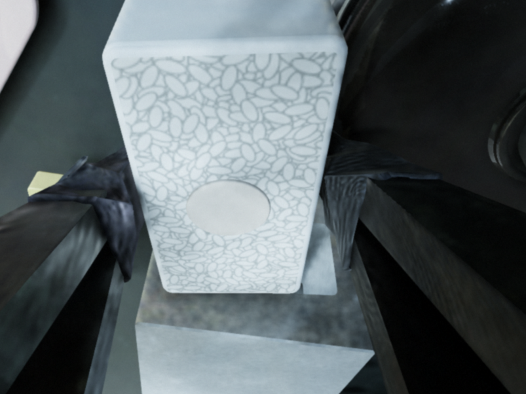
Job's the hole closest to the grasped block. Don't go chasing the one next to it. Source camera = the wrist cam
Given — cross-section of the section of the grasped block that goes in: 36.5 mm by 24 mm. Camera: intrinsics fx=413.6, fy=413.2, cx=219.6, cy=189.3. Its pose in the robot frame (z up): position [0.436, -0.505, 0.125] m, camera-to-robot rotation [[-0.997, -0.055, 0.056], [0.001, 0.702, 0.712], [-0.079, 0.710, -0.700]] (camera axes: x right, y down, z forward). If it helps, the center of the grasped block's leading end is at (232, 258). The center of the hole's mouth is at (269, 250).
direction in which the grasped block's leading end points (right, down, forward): [0.05, 0.68, 0.73]
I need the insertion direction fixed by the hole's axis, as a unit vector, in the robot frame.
[0.10, 0.99, 0.00]
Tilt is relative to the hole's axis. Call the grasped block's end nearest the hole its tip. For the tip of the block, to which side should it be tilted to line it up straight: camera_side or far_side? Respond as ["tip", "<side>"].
["tip", "camera_side"]
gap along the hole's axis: 11.0 mm
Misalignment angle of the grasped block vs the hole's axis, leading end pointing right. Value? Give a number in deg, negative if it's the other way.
+8
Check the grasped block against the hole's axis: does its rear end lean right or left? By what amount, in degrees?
left, 8°
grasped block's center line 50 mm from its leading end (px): (225, 115)
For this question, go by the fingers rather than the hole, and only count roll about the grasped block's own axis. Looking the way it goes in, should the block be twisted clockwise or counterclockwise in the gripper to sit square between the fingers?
It should be twisted counterclockwise in the gripper.
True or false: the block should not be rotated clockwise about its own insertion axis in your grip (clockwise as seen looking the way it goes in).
True
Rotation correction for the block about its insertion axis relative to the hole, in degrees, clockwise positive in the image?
+3
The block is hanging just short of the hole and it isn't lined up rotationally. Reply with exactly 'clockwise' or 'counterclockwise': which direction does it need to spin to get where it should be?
clockwise
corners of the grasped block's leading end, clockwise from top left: (174, 226), (290, 225), (298, 295), (166, 295)
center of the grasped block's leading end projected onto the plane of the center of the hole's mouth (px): (227, 279)
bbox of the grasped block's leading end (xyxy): [166, 225, 298, 295]
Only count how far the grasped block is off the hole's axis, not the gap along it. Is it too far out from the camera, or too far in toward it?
Too far in toward the camera, 14.8 mm.
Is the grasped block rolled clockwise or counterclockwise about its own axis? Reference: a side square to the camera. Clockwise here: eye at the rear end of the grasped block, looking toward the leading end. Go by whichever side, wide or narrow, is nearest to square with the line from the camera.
clockwise
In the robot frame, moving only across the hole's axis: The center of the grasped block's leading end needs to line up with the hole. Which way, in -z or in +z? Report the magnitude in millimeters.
-z, 12.6 mm
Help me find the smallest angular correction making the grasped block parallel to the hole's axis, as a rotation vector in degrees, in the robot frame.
[2, 0, -8]
